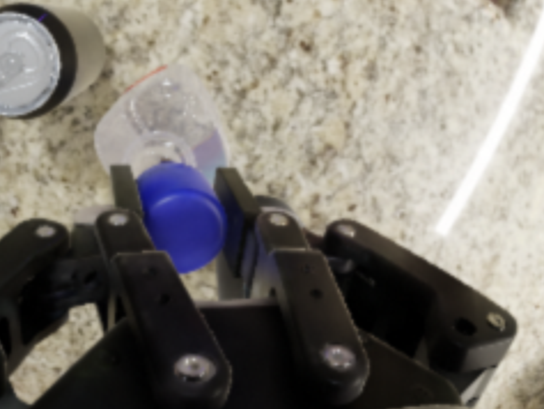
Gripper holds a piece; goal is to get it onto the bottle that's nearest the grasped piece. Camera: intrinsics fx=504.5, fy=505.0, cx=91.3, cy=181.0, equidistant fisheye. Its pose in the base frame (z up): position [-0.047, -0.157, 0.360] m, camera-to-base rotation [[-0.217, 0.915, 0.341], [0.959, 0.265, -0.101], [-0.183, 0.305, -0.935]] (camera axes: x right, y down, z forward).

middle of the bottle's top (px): (156, 180)
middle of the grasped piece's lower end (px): (169, 203)
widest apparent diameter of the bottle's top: 62 px
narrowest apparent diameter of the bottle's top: 59 px
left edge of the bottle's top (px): (125, 175)
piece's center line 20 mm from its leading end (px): (180, 231)
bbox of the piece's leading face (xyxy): [125, 161, 212, 242]
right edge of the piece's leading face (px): (212, 206)
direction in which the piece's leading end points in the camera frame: [-0.03, -0.39, 0.92]
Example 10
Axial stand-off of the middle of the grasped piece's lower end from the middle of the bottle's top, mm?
Hard to tell from this far: probably 19 to 41 mm. A closer look would help.
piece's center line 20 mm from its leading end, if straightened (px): (167, 226)
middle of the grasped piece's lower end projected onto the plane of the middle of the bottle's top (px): (172, 174)
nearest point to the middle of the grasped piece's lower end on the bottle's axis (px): (149, 210)
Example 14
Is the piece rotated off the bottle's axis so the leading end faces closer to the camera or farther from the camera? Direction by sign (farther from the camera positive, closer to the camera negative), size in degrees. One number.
-4
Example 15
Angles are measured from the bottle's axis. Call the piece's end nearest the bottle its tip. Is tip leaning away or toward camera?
toward
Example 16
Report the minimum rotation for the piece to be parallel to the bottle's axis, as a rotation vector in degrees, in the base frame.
[13, -2, 0]
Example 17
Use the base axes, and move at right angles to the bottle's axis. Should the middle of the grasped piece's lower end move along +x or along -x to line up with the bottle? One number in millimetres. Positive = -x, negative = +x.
-4.2
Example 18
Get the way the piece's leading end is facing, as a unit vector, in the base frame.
[-0.04, -0.23, -0.97]
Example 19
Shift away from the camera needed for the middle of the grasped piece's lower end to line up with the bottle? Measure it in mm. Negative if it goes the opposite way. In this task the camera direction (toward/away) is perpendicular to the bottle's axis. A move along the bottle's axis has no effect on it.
3.5
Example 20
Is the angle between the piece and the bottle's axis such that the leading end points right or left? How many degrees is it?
left, 13 deg
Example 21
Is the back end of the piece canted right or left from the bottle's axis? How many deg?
right, 13 deg
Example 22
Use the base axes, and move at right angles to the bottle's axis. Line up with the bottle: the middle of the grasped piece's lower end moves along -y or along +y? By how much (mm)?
-y, 5.9 mm
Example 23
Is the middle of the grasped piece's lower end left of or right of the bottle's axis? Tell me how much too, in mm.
right, 6.4 mm
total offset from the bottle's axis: 7.2 mm
